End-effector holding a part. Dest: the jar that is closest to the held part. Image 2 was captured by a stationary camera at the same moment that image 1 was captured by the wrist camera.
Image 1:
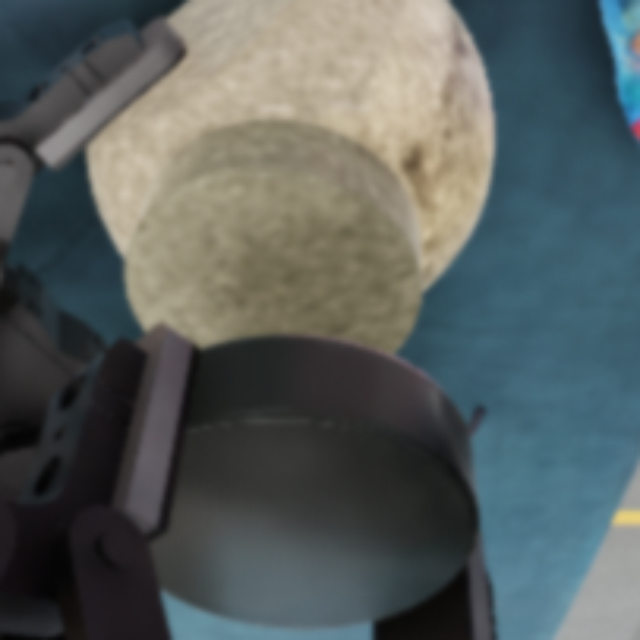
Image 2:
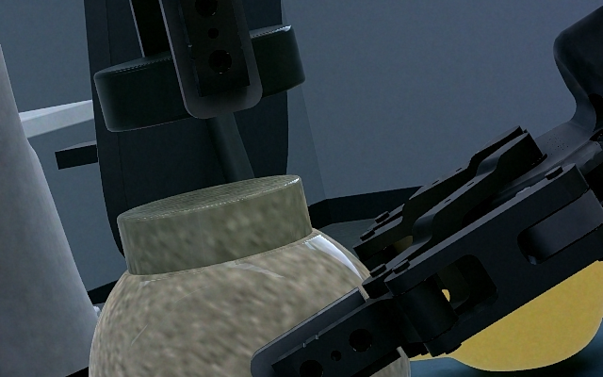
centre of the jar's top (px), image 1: (271, 295)
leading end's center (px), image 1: (296, 458)
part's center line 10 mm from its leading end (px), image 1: (293, 503)
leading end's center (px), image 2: (207, 106)
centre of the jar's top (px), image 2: (208, 196)
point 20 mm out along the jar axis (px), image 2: (193, 128)
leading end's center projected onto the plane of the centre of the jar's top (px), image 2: (225, 186)
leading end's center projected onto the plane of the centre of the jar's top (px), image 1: (305, 360)

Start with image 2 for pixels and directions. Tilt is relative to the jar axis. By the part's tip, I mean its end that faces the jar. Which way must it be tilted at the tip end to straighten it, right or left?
left

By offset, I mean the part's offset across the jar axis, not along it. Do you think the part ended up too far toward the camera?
No

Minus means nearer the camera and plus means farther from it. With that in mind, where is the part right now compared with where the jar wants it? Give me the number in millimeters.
+16.6 mm

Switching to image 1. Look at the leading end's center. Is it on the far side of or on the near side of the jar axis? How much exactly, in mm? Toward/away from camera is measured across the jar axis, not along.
far side, 15.6 mm

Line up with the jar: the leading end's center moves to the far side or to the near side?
near side

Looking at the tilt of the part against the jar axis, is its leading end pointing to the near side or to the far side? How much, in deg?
far side, 1°
